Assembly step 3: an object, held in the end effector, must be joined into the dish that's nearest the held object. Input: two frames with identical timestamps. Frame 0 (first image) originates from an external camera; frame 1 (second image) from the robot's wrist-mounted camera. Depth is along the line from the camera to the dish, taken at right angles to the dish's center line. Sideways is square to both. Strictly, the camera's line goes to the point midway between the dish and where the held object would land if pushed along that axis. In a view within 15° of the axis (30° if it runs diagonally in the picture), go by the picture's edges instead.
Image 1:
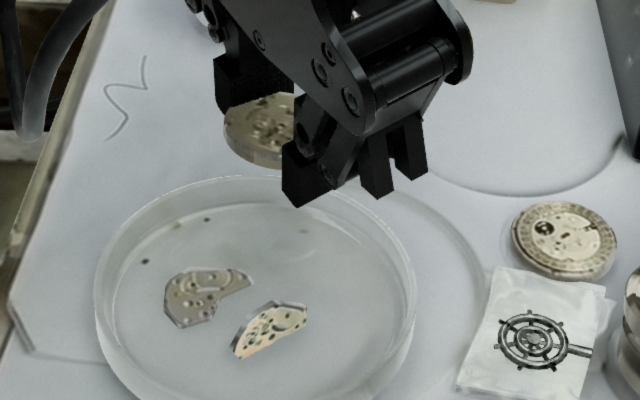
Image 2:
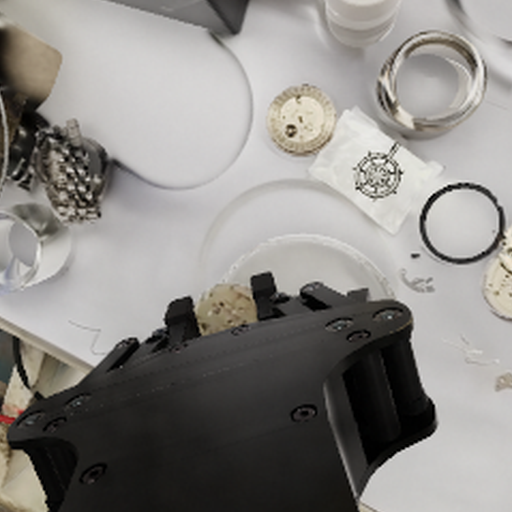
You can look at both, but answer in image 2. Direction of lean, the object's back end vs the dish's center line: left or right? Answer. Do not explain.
Left

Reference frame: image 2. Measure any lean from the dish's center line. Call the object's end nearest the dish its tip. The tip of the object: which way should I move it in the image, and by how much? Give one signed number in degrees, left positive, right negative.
4°

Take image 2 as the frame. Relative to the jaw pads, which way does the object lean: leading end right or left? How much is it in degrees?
Can't tell exactly from this view: probably between 9° left and 49° right. I'd look again from closer, or from another side.

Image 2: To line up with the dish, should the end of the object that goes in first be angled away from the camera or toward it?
toward

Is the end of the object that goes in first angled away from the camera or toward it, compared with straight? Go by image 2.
away

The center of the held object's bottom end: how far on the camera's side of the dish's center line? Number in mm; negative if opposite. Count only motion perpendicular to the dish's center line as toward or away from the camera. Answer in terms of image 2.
0.5

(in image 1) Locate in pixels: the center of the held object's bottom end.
(279, 134)

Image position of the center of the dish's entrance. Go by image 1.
(256, 282)

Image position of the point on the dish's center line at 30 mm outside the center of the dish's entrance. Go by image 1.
(258, 189)

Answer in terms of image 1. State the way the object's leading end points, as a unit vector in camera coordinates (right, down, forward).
[-0.13, 0.75, 0.65]

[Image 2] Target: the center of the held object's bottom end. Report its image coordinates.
(230, 320)

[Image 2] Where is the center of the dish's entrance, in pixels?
(301, 335)

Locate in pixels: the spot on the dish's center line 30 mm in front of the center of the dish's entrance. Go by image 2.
(294, 362)

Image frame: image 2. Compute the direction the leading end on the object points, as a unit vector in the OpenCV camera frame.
[0.23, -0.02, 0.97]

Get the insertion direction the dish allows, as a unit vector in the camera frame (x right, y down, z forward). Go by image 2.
[0.20, -0.11, 0.97]

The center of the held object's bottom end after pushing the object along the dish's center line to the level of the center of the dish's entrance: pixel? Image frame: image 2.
(244, 303)

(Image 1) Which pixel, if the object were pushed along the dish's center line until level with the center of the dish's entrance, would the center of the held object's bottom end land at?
(276, 209)

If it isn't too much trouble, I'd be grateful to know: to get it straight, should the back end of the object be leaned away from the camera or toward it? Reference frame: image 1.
Toward

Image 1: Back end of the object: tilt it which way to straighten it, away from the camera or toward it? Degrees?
Toward the camera, 3°

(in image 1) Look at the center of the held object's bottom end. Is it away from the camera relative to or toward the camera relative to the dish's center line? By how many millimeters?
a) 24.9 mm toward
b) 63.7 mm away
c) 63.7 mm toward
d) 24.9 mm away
d
